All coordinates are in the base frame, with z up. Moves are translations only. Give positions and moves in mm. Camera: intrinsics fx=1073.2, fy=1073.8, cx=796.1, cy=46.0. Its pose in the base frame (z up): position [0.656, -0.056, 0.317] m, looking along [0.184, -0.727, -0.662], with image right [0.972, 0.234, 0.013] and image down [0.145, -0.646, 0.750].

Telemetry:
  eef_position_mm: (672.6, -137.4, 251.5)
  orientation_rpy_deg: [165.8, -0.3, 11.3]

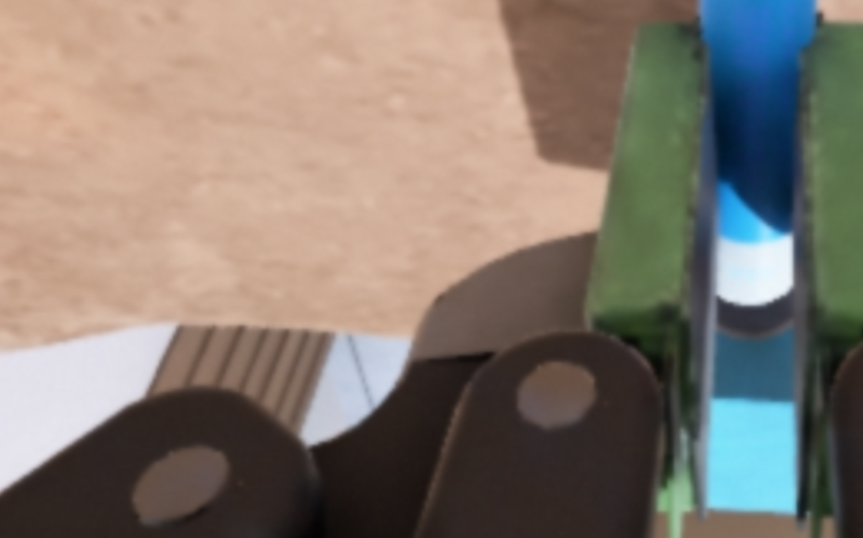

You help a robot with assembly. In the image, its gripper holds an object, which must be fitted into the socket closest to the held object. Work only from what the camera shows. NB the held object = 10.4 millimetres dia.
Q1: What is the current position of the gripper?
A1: (672.6, -137.4, 251.5)
